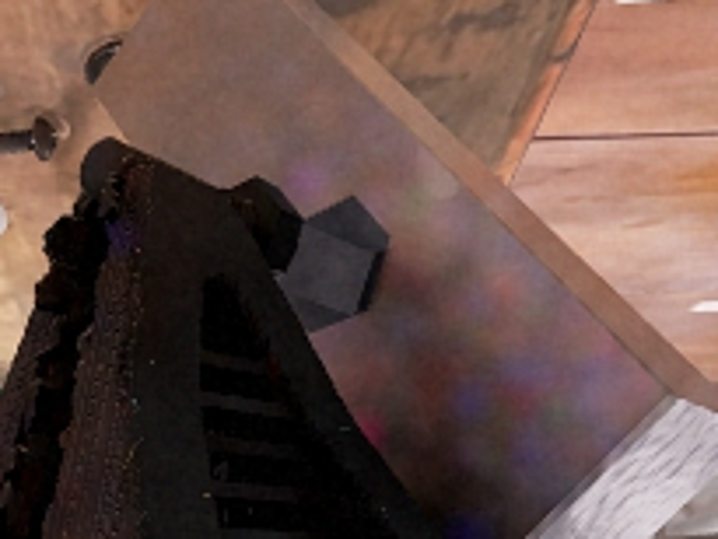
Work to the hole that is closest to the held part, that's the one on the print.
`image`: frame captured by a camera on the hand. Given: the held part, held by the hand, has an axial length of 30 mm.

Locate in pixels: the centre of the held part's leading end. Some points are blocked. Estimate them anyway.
[264, 241]

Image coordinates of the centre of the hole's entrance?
[331, 264]

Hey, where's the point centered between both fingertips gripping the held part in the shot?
[149, 186]

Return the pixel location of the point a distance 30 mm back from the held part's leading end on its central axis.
[97, 165]

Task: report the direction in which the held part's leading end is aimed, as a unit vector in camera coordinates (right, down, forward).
[0.71, 0.31, 0.63]

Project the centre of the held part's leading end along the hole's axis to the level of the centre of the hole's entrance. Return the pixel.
[320, 263]

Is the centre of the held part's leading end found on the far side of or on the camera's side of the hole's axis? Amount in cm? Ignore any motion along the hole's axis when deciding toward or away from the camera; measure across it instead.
Far side, 0.2 cm

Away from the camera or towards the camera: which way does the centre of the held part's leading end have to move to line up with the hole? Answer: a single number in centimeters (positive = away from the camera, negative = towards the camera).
-0.2
